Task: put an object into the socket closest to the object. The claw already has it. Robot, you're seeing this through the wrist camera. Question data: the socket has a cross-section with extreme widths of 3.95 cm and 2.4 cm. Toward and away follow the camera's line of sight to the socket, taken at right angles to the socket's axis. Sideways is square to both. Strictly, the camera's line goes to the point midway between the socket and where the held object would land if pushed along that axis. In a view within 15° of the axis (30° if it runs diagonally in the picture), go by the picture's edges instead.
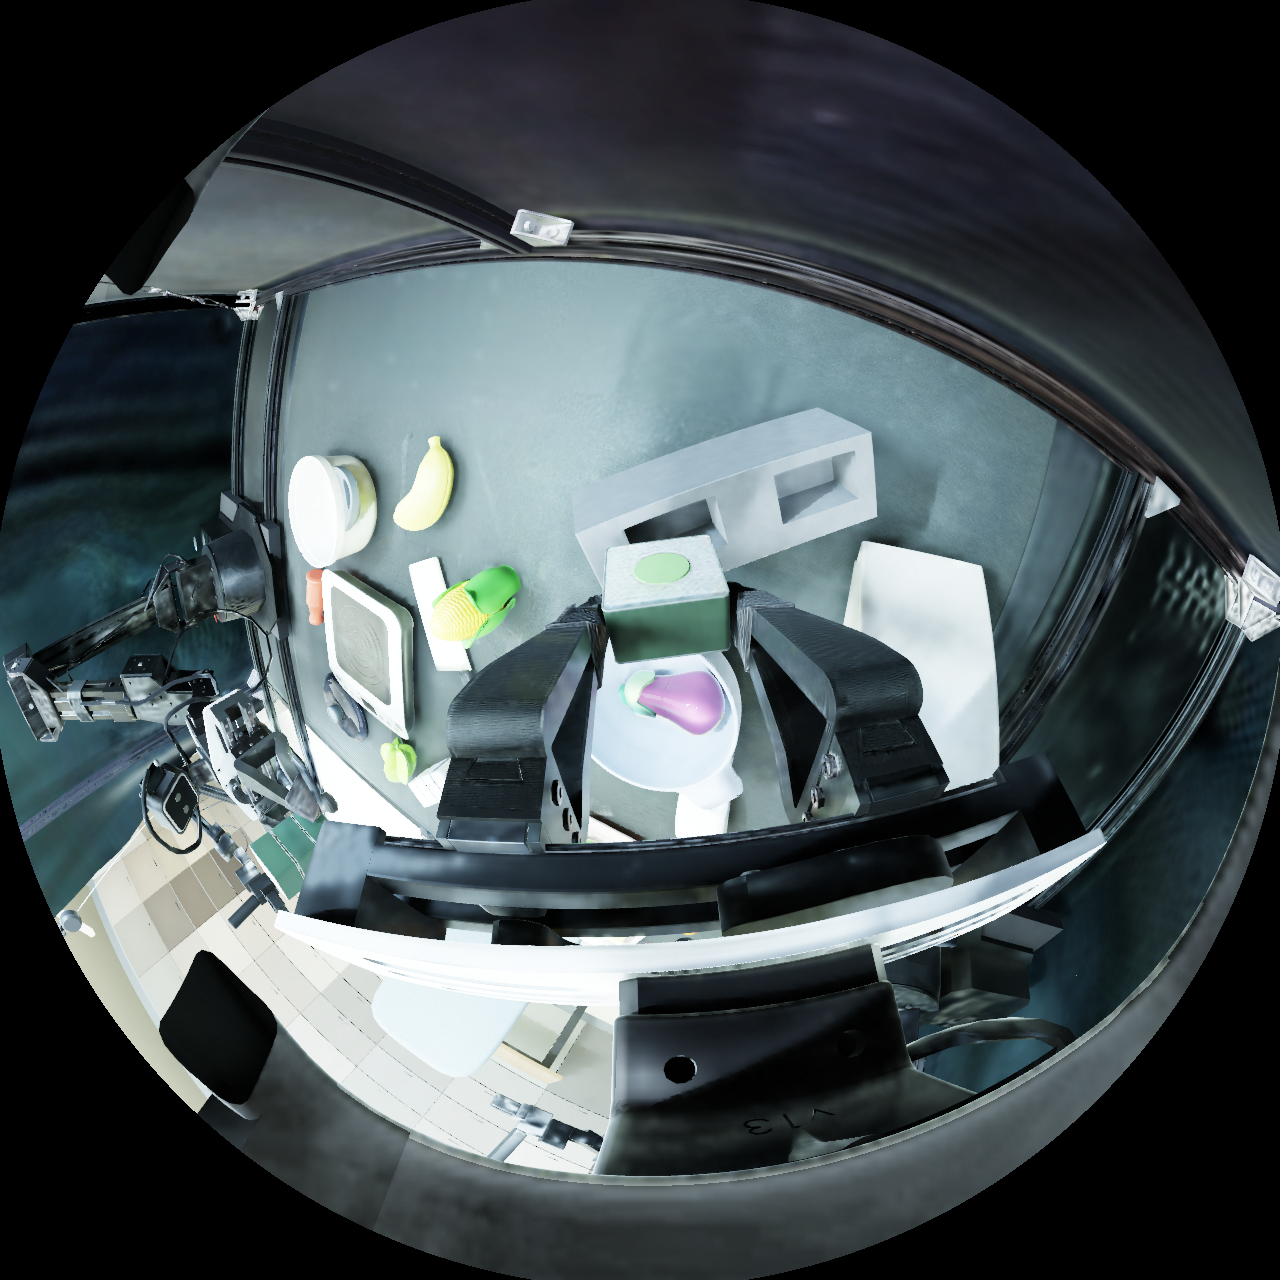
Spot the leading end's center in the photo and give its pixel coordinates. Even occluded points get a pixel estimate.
(661,565)
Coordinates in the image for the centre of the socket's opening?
(676,537)
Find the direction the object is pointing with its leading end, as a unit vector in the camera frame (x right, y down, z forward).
[-0.03, -0.65, 0.76]
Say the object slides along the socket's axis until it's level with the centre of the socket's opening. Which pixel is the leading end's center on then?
(652,542)
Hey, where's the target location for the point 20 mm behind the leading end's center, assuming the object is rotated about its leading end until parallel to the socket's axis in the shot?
(673,595)
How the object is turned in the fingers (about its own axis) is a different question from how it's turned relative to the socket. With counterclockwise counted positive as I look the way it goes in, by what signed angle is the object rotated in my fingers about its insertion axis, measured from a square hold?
5°
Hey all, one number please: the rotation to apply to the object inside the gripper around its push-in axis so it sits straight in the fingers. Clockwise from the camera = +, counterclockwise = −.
5°
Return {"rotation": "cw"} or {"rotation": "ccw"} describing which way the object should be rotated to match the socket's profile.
{"rotation": "ccw"}
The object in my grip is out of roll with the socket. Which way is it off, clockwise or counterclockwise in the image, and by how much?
Clockwise, by 11°.
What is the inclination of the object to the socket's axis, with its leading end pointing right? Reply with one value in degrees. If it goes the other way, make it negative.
7
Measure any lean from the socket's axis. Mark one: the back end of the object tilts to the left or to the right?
left
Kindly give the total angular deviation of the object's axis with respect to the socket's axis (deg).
8 degrees
